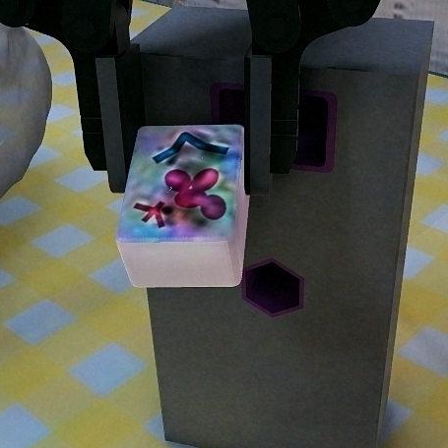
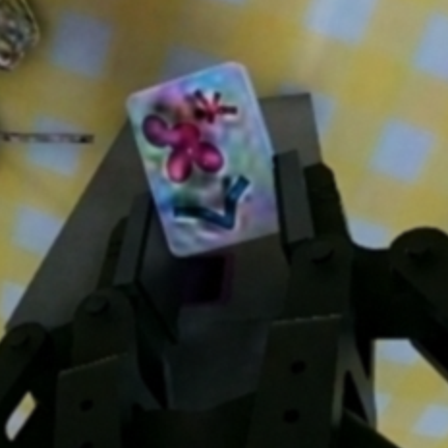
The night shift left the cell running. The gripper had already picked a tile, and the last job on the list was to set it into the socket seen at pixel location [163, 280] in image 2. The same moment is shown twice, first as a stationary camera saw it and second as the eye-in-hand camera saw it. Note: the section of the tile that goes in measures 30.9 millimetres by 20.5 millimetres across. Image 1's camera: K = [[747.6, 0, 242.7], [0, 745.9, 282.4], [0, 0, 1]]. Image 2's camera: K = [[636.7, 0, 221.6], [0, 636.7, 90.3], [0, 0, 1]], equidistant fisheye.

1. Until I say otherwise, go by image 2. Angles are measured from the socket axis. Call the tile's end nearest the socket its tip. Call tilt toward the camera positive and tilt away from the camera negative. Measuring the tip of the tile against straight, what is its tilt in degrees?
+19.6°
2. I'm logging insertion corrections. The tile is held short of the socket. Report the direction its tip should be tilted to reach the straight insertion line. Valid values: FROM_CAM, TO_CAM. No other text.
FROM_CAM
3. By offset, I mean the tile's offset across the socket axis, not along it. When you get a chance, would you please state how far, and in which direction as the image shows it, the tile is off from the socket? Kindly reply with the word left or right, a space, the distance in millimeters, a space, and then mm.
right 20.5 mm
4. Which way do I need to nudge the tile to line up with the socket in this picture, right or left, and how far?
Left, 20.5 mm
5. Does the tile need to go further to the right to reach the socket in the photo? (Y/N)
N
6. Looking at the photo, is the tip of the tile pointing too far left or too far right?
It's pointing too far right.
